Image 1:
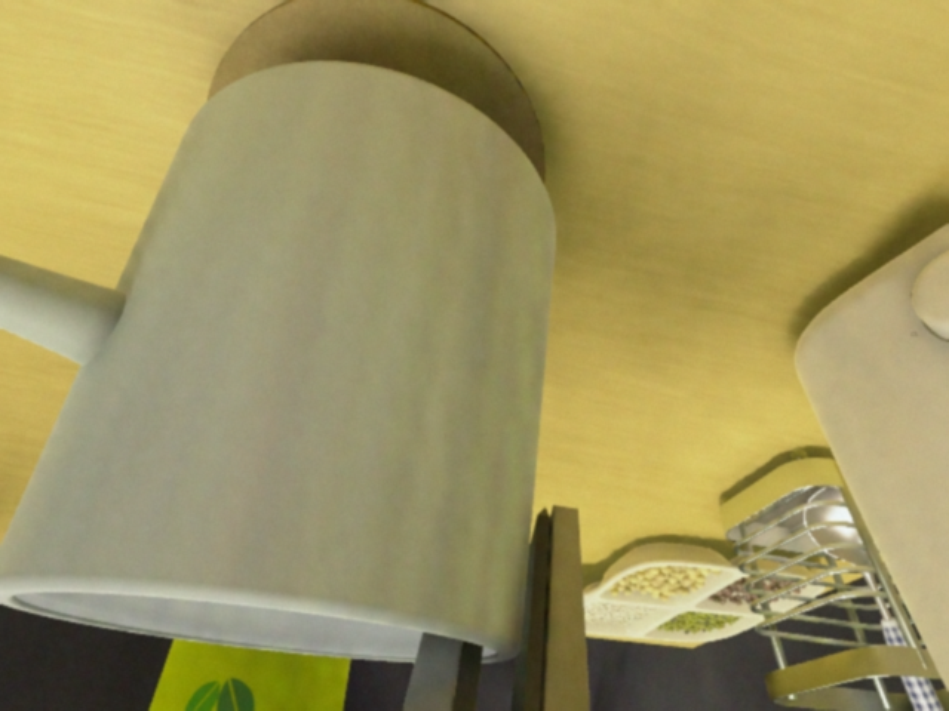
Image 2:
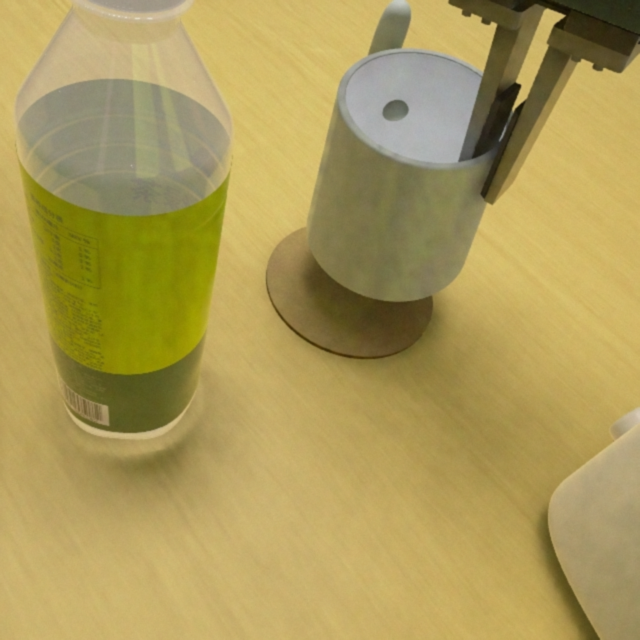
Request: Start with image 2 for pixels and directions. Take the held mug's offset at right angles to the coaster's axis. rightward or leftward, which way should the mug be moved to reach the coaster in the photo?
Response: leftward
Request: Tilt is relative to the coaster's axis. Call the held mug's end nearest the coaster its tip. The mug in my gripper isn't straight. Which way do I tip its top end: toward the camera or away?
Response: Away from the camera.
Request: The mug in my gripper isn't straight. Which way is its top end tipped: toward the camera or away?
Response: Toward the camera.
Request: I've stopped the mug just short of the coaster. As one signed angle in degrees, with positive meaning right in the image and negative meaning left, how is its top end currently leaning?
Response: -5°
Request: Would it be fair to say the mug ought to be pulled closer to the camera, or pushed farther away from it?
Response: pulled
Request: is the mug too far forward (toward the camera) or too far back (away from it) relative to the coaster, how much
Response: too far back, 7.6 mm
